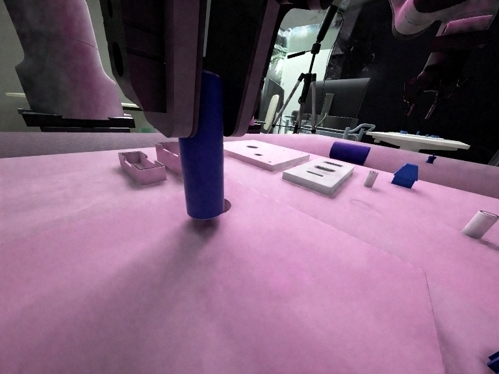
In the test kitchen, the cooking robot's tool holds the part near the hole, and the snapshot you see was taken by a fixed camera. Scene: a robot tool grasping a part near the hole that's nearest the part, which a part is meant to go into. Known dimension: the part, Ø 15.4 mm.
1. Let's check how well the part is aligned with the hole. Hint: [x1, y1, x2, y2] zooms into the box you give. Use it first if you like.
[70, 90, 330, 350]
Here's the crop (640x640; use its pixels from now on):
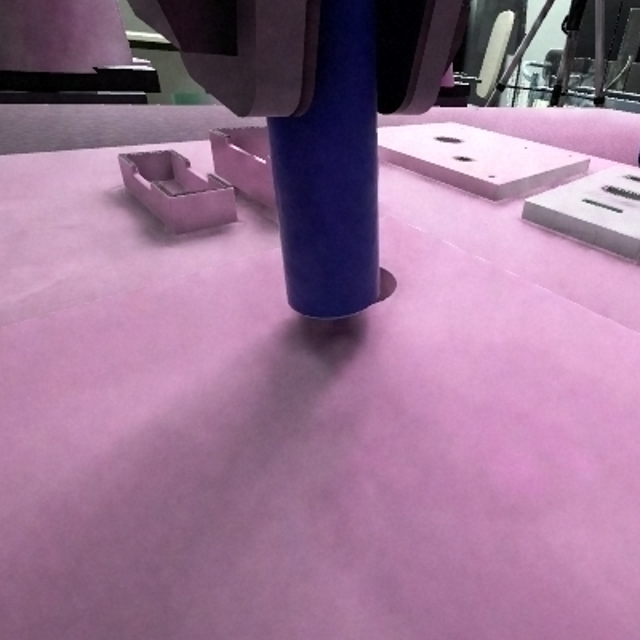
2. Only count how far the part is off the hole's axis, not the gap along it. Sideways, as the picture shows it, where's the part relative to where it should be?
Too far left
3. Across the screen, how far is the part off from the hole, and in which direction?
4.0 mm to the left
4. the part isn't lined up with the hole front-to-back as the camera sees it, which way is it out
forward, toward the camera
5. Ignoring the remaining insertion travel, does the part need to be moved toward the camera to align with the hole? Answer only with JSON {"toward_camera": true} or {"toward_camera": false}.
{"toward_camera": false}
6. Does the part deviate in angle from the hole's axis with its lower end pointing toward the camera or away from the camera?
toward
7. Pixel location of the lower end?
(335, 296)
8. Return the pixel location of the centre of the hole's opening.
(356, 282)
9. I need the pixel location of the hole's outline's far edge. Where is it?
(356, 263)
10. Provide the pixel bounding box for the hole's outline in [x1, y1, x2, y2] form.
[315, 263, 395, 305]
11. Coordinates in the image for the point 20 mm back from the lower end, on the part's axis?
(327, 184)
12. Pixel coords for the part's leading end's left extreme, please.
(288, 300)
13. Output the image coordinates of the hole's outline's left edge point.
(315, 283)
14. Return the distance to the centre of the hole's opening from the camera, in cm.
8.3 cm
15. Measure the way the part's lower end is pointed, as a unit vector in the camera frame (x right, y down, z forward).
[-0.05, 0.93, 0.37]
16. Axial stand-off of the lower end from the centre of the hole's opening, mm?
4.1 mm
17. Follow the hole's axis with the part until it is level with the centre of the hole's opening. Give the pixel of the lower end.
(335, 315)
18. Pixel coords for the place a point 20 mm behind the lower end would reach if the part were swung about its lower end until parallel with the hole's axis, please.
(333, 187)
